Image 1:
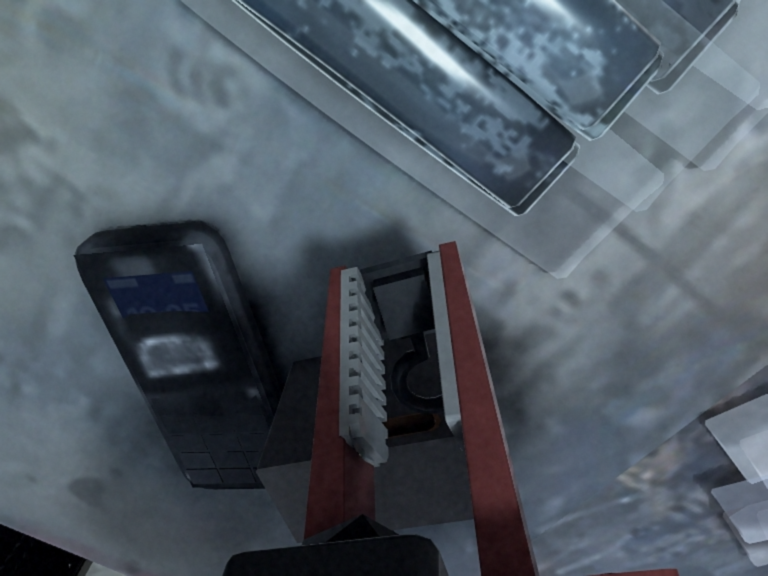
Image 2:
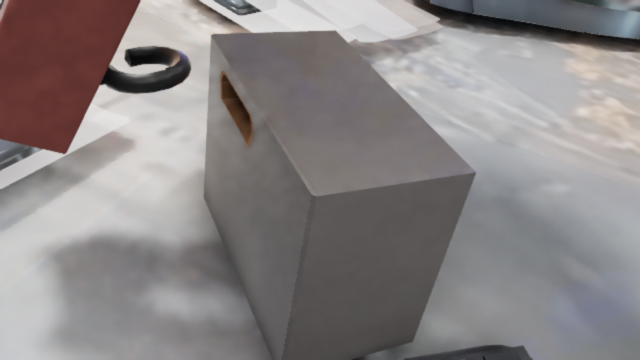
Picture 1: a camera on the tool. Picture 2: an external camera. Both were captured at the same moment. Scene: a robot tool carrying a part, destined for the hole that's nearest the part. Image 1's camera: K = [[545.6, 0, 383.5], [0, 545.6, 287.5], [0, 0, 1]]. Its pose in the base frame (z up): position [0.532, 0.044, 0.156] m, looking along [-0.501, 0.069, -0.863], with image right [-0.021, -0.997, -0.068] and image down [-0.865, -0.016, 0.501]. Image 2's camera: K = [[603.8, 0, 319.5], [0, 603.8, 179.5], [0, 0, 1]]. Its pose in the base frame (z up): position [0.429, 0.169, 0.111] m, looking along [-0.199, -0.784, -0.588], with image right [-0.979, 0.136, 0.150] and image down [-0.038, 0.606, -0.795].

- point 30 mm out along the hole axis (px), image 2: (93, 118)
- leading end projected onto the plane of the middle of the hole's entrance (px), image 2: (219, 60)
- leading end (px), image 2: (190, 62)
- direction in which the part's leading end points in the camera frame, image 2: [0.92, -0.21, 0.33]
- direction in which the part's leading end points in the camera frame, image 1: [0.27, 0.89, 0.36]
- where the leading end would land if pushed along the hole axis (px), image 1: (444, 430)
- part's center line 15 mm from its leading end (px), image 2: (123, 72)
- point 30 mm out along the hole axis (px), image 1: (365, 342)

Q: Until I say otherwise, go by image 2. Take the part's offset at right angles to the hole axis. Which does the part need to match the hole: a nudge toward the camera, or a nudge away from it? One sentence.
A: It needs a nudge toward the camera.

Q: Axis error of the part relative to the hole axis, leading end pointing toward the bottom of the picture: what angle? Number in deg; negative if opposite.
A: -6

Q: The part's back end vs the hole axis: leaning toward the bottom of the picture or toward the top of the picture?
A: down
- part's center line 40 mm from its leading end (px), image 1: (398, 276)
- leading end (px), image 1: (438, 412)
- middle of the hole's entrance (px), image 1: (397, 426)

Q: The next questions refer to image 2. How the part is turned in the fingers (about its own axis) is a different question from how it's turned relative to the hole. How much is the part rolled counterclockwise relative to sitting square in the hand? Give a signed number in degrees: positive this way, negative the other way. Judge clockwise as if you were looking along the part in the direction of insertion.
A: 7

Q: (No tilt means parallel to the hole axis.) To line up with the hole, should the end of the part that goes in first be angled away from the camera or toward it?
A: away

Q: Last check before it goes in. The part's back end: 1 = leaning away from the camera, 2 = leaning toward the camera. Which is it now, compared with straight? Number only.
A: 1
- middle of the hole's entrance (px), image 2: (235, 107)

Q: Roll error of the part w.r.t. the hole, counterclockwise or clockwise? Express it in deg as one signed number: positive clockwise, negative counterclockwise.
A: -5

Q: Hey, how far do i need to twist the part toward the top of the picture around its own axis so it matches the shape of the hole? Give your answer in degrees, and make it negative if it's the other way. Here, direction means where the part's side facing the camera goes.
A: -5

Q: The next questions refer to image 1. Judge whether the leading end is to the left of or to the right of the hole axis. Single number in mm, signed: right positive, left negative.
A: 11.9

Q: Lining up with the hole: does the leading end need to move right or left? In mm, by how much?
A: left, 11.9 mm
